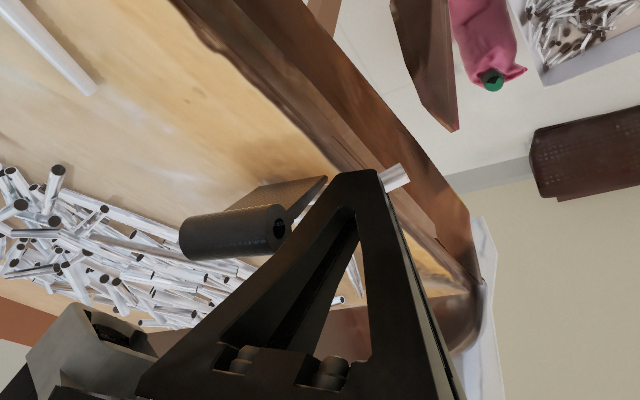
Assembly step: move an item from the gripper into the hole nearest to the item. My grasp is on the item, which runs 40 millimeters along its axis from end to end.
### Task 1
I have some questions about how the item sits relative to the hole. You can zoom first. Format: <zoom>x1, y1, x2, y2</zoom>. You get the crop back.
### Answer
<zoom>250, 170, 350, 270</zoom>
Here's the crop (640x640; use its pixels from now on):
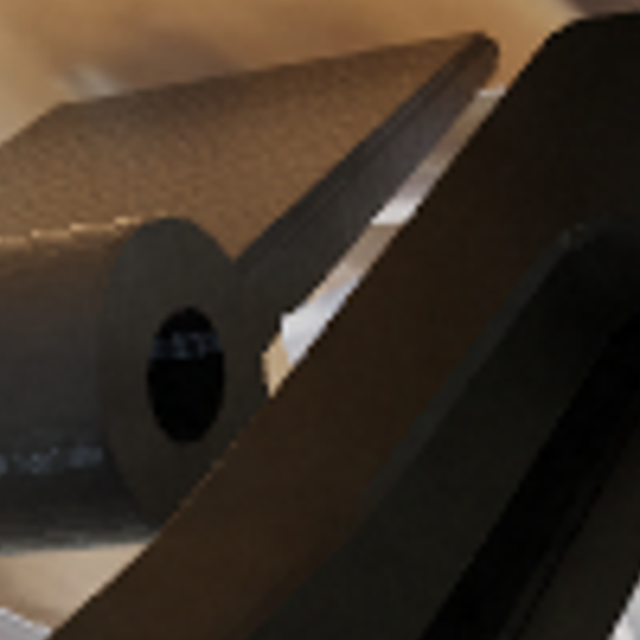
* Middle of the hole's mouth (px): (187, 375)
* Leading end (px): (305, 360)
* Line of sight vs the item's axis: 74 degrees
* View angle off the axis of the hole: 59 degrees
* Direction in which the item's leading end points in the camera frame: [-0.87, 0.45, 0.19]
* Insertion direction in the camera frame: [-0.90, 0.13, 0.42]
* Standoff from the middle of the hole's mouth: 7.7 mm
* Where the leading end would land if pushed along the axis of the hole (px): (182, 374)

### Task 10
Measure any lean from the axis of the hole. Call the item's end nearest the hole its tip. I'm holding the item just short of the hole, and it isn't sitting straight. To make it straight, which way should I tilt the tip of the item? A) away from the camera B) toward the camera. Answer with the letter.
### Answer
A

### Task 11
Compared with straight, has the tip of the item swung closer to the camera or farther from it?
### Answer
closer

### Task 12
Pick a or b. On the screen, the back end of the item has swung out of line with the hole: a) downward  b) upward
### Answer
b

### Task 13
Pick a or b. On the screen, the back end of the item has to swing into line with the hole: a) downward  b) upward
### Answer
a

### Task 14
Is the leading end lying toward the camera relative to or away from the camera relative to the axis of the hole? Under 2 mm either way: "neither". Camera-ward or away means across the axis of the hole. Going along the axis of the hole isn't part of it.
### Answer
neither

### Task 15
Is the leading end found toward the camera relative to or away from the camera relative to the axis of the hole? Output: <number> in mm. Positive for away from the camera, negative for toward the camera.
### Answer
-0.5
